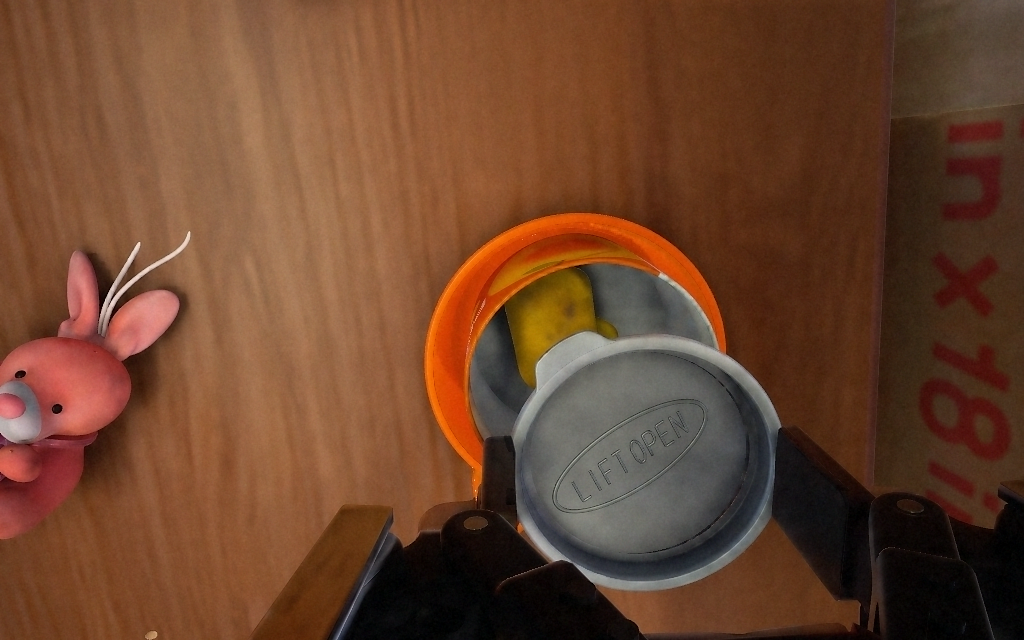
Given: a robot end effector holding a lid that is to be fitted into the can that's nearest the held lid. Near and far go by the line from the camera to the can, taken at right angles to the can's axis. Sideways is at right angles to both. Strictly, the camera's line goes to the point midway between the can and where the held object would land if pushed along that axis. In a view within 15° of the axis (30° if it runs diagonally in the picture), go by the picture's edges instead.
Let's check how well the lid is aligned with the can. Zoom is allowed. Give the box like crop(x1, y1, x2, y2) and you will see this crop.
crop(360, 60, 940, 640)
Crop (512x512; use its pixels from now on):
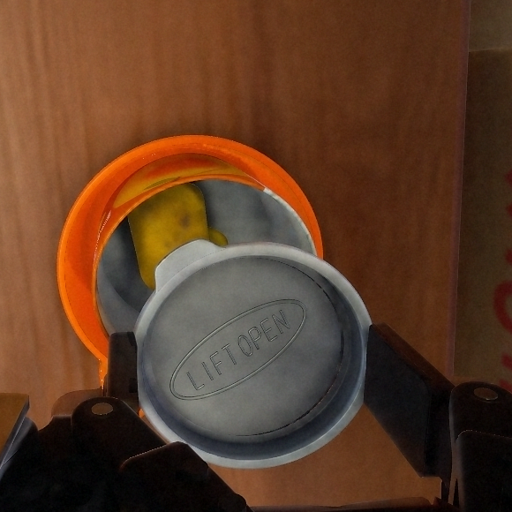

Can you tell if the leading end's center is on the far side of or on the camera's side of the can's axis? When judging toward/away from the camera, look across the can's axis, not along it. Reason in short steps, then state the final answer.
Leading end at (245, 347), can at (206, 287)
Gap along the axis ≈ 2.0 mm
Pushed straight in, it lands at (244, 345)
Its miss has a component of 68.1 px away from the camera
Scale that way ≈ 3.28 px/mm
Offset = 68.1 / 3.28 = 20.8 mm
Answer: far side

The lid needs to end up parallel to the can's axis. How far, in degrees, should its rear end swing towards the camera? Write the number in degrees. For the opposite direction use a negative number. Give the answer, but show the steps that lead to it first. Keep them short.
If it were straight, the lid would be seen about 28° from end-on
It's seen about 27° from end-on
Its rear end leans 28 - 27 = 1° towards the camera, so its leading end points away from the camera
Answer: -1
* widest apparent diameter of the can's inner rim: 221 px
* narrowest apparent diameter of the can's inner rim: 205 px
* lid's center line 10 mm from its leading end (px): (253, 363)
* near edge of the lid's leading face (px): (201, 256)
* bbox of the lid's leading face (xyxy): [139, 245, 350, 441]
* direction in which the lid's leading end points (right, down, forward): [-0.02, -0.23, 0.97]
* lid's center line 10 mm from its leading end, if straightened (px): (253, 364)
